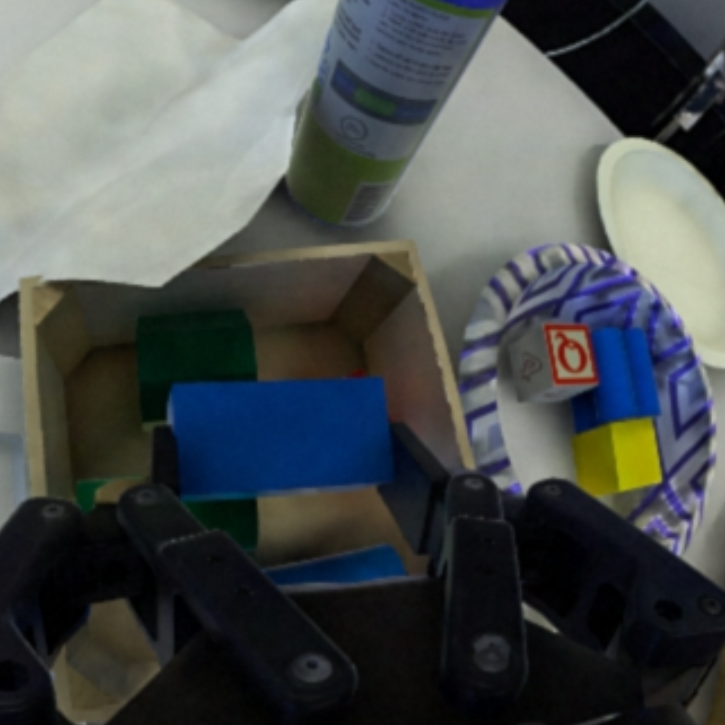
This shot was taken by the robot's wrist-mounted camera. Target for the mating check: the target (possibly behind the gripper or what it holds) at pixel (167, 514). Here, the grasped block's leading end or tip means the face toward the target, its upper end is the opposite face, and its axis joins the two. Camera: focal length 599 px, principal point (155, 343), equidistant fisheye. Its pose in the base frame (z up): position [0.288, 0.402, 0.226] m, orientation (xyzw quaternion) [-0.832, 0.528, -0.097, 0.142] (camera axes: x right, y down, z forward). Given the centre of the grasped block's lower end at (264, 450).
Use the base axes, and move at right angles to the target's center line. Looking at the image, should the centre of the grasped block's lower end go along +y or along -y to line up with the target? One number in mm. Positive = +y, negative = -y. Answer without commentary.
+18.7

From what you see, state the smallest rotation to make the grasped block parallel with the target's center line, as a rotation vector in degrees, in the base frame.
[-1, 1, 0]

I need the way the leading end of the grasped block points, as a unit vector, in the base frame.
[0.01, 0.03, -1.00]

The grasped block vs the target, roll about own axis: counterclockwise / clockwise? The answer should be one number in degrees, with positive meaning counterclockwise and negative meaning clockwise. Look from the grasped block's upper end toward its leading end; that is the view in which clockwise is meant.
-3

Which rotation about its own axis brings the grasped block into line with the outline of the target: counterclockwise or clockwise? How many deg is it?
Counterclockwise, 3°

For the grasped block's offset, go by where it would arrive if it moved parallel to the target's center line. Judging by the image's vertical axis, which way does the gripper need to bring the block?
Down

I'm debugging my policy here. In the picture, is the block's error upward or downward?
Upward

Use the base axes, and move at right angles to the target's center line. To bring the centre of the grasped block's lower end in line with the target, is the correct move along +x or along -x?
-x
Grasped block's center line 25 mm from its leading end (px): (283, 436)
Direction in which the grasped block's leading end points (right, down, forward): [-0.03, 0.32, 0.95]

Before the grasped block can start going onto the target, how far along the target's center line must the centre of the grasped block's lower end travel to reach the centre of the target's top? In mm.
Unclear from nearly end-on: roughly 1 to 21 mm. A look from the side would help.
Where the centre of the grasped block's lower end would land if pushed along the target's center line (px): (256, 457)
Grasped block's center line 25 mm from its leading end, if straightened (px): (281, 434)
